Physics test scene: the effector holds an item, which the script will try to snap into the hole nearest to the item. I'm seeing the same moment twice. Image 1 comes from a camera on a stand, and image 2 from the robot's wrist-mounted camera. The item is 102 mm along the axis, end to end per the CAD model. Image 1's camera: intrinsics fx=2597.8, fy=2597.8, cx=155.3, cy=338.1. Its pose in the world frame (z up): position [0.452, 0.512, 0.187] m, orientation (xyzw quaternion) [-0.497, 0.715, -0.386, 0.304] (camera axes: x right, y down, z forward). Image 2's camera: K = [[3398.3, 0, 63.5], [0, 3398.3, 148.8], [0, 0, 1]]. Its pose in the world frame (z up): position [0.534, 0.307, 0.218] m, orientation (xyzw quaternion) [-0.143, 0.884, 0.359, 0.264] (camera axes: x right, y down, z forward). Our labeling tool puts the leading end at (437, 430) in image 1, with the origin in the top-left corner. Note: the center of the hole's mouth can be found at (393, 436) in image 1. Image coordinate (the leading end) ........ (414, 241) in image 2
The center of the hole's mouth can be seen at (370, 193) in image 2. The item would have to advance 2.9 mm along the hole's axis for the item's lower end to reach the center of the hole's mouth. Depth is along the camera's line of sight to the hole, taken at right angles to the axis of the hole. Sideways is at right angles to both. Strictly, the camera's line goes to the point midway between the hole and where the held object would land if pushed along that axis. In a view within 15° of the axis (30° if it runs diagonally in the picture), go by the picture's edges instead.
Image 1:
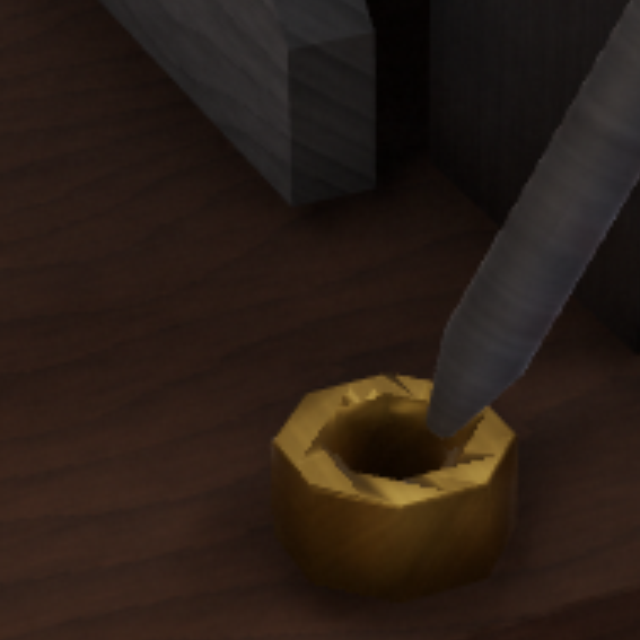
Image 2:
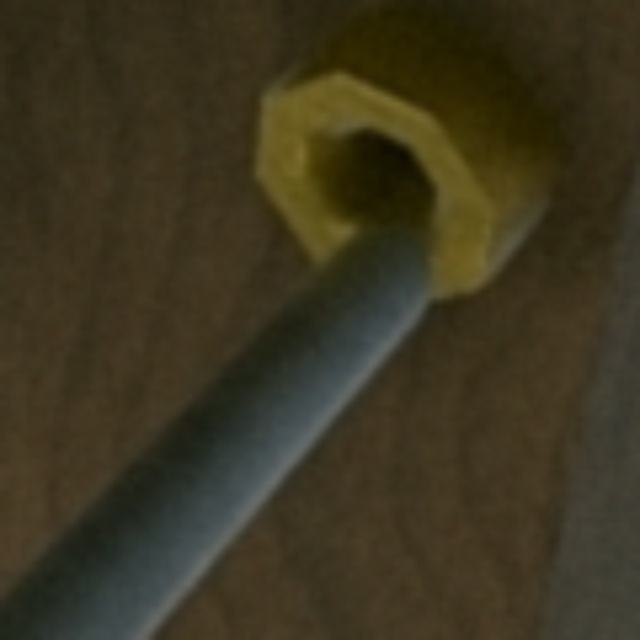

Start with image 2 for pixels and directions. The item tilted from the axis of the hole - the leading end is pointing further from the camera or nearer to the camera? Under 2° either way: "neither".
Further
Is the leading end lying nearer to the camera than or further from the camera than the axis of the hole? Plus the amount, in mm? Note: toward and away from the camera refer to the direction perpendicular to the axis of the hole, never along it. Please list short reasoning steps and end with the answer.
Image 2: leading end at (414, 241), hole at (370, 193)
Image 1: leading end at (437, 430), hole at (393, 436)
Let g be the gap along the axis, d the offset away from image 2's camera, and s the offset to the right in image 2
s ≈ 3.8 mm
In image 2 it looks 0.4 mm out along the axis: 0.76 g + 0.64 d - 0.01 s = 0.4
In image 1 it looks 3.0 mm across the axis (right is positive): -1.0 d + 0.04 s = 3.0
Solving: g = 3.0 mm, d = -2.8 mm
=> 2.8 mm nearer
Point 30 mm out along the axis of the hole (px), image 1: (392, 44)
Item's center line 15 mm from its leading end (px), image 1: (539, 254)
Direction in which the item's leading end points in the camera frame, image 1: [-0.39, 0.78, 0.48]
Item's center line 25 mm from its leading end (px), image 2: (281, 388)
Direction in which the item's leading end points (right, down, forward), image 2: [0.37, -0.28, 0.89]
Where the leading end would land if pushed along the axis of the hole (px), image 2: (439, 213)
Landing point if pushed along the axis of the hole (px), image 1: (437, 466)
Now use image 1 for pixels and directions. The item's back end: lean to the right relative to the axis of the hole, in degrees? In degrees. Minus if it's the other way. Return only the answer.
+26
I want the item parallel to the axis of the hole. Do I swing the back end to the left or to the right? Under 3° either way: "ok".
Left
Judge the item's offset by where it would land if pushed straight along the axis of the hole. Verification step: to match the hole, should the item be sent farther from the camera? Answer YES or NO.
YES
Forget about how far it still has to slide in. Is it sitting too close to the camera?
Yes
